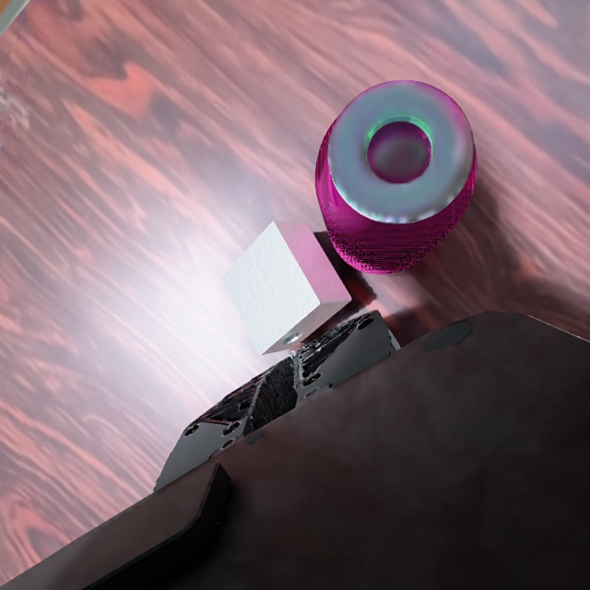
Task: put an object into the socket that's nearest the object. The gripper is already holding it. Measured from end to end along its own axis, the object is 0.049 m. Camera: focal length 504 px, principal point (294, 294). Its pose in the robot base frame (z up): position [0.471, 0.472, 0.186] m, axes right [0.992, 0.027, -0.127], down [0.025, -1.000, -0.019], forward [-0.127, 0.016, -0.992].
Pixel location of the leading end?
(295, 347)
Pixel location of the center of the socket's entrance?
(292, 338)
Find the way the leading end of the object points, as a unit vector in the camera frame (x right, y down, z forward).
[-0.48, -0.82, 0.30]
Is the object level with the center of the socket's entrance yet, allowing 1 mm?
No
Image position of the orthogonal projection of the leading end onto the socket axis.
(295, 345)
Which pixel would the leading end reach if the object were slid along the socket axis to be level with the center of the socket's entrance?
(292, 340)
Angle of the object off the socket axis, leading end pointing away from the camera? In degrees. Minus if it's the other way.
-2
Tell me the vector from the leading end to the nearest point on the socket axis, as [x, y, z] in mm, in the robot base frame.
[0.3, 1.0, 2.8]
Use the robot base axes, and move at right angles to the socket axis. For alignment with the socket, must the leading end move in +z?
Yes
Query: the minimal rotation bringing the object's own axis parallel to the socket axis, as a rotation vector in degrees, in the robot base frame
[-2, -1, -1]
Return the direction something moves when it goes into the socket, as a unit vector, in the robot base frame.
[-0.52, 0.82, -0.25]
